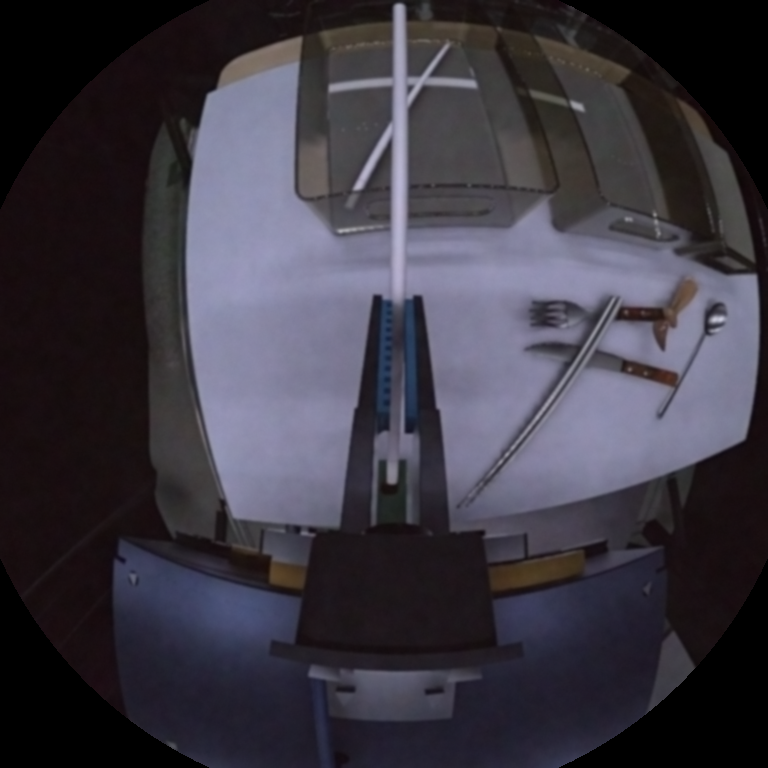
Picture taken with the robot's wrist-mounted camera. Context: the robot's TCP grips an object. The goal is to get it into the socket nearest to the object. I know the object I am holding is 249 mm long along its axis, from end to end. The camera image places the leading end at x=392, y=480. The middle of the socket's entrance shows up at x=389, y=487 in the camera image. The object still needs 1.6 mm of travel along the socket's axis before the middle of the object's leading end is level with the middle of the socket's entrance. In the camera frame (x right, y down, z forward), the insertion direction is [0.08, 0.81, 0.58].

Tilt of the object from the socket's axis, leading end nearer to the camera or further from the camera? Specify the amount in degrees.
further, 3 deg
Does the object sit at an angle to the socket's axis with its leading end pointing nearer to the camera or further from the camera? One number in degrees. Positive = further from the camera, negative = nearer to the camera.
+3
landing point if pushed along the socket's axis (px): x=392, y=481
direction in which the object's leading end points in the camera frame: [0.00, 0.79, 0.62]
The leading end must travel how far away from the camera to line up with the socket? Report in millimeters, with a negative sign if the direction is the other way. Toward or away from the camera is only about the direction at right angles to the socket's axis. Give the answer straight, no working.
-4.3
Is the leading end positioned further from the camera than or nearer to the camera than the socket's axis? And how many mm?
further, 4.3 mm
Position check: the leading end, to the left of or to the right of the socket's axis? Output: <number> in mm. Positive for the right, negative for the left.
+2.2
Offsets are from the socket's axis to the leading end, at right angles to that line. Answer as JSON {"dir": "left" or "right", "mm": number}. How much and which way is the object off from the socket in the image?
{"dir": "right", "mm": 2.2}
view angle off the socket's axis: 34 deg
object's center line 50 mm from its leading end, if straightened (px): x=386, y=428
